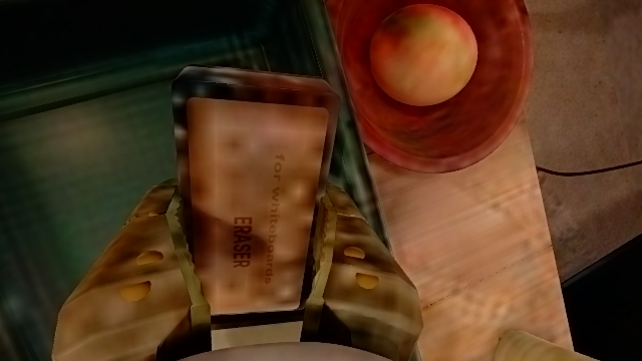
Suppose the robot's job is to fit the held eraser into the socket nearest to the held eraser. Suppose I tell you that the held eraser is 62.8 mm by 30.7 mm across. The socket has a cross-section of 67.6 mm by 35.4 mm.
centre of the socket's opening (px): x=251, y=295
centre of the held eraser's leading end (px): x=249, y=292
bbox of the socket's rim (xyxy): [188, 273, 312, 322]
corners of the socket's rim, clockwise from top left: x=193, y=280, x=299, y=273, x=312, y=310, x=188, y=322
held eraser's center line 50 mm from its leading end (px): x=252, y=222
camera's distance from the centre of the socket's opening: 21.6 cm
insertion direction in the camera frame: [-0.12, 0.94, 0.33]
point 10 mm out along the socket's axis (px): x=252, y=281
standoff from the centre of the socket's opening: 6.2 mm
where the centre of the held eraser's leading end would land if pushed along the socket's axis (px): x=248, y=301
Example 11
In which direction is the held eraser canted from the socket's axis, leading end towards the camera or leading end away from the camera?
away
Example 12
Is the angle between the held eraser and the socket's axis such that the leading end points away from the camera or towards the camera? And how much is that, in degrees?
away, 9°
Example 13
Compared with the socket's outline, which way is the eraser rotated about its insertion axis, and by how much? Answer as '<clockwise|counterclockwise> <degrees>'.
clockwise 3
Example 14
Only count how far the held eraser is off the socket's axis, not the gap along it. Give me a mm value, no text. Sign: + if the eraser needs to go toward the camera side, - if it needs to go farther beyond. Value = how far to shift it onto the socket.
-5.7
